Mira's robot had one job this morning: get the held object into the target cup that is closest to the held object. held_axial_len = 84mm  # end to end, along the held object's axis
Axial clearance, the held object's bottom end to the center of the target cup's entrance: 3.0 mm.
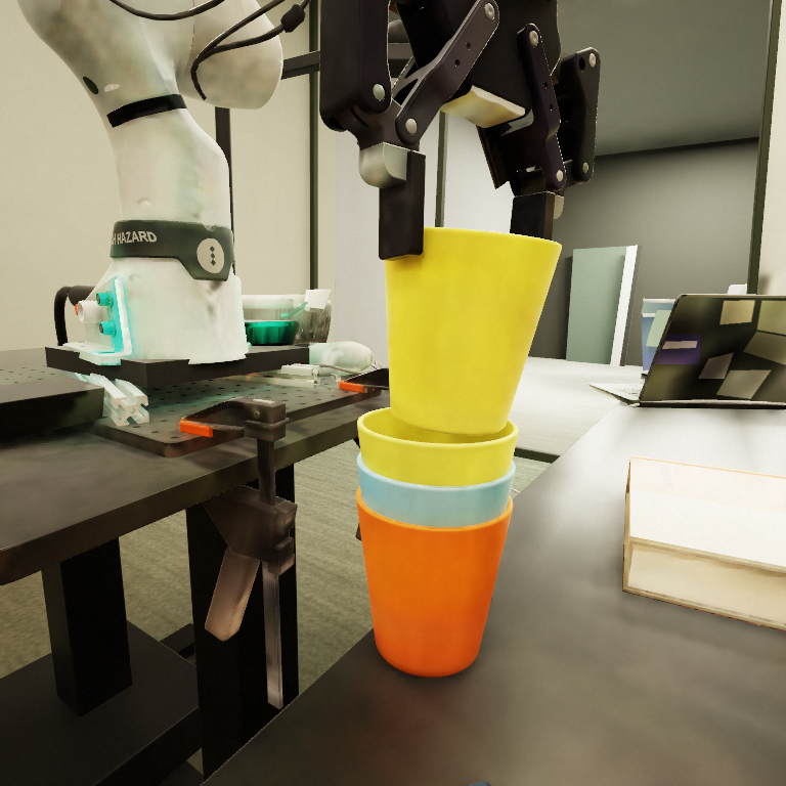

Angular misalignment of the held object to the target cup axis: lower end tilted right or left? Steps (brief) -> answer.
Lower end at (447, 418)
50 mm back along its center line: (460, 315)
If it were straight, that would be at (452, 314)
The difference has a component of 7.8 px right
At about 2.17 px/mm, that's 7.8 / 2.17 = 3.6 mm
Its back end leans asin(3.6 / 50) = 4° that way, so its lower end points left
Final answer: Left
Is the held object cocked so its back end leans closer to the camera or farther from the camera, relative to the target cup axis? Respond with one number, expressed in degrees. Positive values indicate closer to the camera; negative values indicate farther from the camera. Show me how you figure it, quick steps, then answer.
If it were straight, the held object would be seen about 77° from end-on
It's seen about 75° from end-on
Its back end leans 77 - 75 = 2° closer to the camera, so its lower end points farther from the camera
Final answer: +2
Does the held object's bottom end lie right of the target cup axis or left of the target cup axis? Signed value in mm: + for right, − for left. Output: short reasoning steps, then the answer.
Lower end at (447, 418), target cup at (436, 422)
Gap along the axis ≈ 3.0 mm
Pushed straight in, it lands at (446, 424)
Its miss has a component of 10.1 px right
Scale that way ≈ 2.05 px/mm
Offset = 10.1 / 2.05 = 4.9 mm
Final answer: +4.9
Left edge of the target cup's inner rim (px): (362, 418)
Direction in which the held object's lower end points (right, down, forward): [-0.10, 0.97, 0.23]
